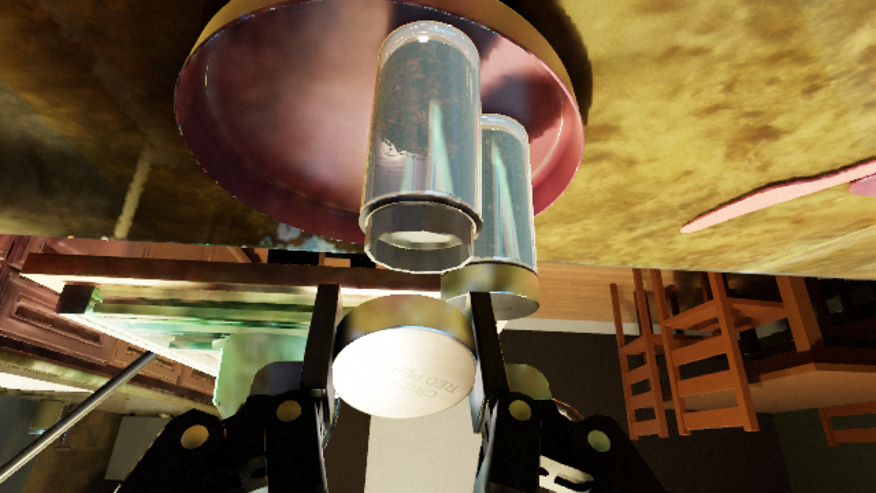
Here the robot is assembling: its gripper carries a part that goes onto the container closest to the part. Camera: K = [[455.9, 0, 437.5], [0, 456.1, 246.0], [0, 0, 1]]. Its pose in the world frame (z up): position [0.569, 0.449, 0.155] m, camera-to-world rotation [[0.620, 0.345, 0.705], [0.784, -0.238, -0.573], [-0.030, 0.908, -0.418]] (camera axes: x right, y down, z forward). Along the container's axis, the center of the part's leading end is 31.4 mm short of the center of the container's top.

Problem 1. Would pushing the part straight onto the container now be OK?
Not yet. Tilt the part's tail end 3 degrees to the left and 28 degrees away from the viewer, pivoting on its leading end. Move the part 3 mm to the right and 2 mm away from the viewer. Then guide it straight on.

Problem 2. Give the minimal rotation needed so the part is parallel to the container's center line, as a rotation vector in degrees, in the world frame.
[21, 19, 0]

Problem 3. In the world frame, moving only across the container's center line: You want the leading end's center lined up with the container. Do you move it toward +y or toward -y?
+y

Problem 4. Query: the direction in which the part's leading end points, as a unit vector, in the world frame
[0.31, -0.35, -0.88]

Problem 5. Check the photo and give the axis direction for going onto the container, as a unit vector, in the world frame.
[0.00, 0.00, -1.00]

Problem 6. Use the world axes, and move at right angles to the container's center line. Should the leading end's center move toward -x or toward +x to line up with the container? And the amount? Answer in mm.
3 mm +x

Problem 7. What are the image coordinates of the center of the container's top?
(419, 253)

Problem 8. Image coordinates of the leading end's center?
(405, 343)

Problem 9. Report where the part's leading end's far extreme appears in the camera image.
(404, 386)

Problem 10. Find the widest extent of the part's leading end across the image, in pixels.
141

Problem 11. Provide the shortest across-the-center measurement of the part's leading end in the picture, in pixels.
93

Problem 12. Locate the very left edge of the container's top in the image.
(364, 250)

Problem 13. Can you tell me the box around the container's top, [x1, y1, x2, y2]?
[364, 229, 473, 273]

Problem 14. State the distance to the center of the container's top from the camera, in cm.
15.6 cm

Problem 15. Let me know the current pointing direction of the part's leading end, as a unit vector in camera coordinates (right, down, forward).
[-0.06, -0.61, 0.79]

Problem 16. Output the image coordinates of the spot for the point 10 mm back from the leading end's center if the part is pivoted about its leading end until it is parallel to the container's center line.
(403, 377)

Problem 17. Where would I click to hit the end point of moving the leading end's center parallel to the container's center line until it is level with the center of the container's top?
(410, 251)

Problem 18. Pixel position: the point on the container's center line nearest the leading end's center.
(414, 345)
